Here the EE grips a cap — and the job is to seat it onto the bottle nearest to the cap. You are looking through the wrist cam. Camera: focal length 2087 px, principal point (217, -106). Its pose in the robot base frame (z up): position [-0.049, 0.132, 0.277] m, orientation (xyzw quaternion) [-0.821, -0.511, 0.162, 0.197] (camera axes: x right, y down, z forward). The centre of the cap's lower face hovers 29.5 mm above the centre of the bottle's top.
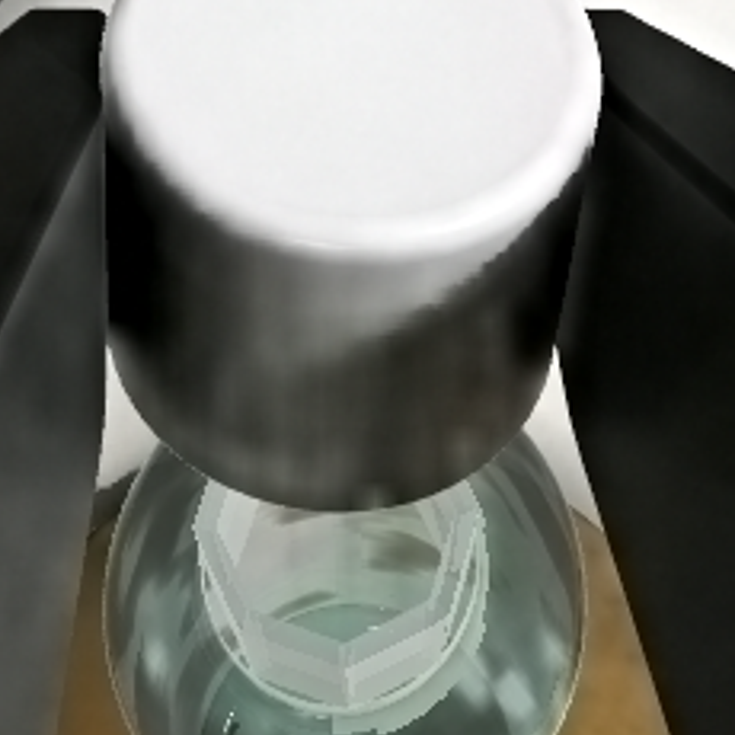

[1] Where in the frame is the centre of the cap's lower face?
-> (329, 314)

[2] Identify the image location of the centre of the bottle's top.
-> (336, 517)

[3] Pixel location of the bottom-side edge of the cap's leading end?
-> (339, 517)

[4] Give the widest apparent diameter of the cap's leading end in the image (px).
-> 448 px

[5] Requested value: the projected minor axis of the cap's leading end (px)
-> 373 px

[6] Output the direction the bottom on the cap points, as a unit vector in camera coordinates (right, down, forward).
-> [-0.01, 0.72, 0.70]

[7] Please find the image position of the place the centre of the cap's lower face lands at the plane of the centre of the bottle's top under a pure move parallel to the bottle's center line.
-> (337, 458)

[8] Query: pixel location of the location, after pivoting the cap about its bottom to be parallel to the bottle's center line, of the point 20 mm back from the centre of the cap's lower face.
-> (320, 169)

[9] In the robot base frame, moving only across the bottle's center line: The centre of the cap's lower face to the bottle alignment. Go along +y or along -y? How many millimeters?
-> -y, 1.7 mm

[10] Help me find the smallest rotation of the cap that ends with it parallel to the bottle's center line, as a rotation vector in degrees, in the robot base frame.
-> [11, 13, 0]

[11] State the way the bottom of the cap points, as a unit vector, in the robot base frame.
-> [0.23, -0.19, -0.96]

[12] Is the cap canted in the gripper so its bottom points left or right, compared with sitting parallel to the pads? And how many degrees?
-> Right, 1°

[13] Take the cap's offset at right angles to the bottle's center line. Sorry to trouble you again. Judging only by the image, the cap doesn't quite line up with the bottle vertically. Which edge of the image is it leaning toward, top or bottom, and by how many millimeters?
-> Top, 3.7 mm

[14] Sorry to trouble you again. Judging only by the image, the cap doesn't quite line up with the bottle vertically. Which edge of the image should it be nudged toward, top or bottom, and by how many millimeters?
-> Bottom, 3.7 mm

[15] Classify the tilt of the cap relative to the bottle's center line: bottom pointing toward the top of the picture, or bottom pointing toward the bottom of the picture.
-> Down

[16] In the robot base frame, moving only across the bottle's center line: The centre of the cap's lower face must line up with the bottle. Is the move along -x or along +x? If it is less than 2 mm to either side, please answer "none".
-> +x

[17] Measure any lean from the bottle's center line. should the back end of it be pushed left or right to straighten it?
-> left

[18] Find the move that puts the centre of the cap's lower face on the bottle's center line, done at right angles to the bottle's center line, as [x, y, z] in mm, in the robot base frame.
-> [3.2, -1.7, 0.0]

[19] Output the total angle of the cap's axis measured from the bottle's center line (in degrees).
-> 17°

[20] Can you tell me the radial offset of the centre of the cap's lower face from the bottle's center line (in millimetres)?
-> 3.7 mm
